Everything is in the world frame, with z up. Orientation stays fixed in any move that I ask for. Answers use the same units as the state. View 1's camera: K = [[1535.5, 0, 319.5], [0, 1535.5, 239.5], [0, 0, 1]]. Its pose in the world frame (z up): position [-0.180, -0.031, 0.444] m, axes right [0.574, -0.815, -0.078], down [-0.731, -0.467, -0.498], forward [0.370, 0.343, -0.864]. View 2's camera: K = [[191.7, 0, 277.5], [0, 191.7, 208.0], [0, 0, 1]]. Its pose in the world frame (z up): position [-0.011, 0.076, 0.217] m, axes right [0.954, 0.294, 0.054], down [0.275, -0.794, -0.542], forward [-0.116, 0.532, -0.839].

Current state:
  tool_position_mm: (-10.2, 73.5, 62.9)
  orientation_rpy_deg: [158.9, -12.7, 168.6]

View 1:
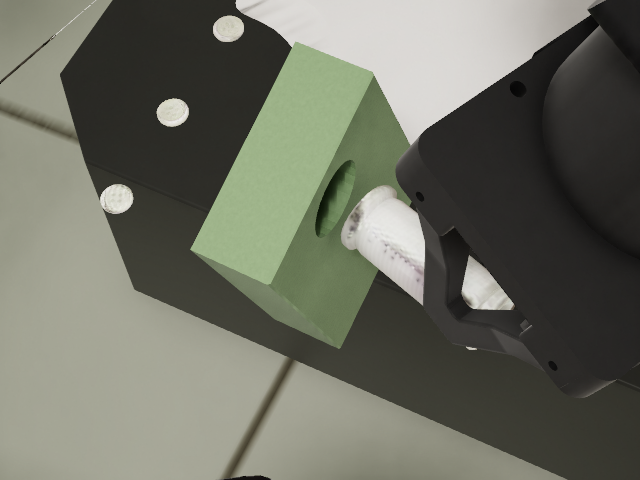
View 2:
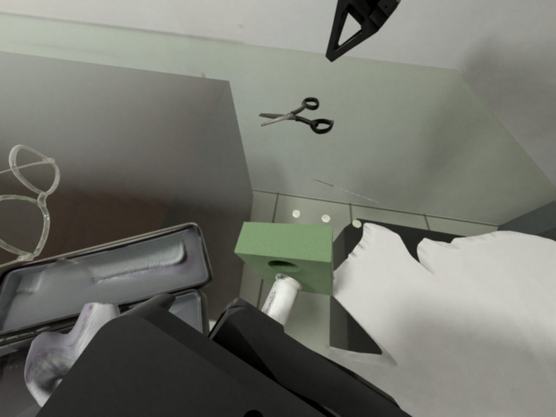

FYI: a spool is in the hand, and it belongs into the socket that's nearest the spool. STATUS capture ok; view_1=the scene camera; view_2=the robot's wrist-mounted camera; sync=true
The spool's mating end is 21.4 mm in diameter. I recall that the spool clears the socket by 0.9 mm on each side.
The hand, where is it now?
(-10.2, 73.5, 62.9)
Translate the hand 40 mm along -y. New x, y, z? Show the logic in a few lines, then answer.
Now at (-10.2, 73.5, 62.9)
Move by (0.0, -40.0, 0.0)
x: -10.2 + 0.0 = -10.2
y: 73.5 - 40.0 = 33.5
z: 62.9 + 0.0 = 62.9
=> (-10.2, 33.5, 62.9)
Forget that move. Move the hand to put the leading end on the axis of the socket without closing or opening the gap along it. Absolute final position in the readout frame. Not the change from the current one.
(-16.6, 72.8, 77.0)
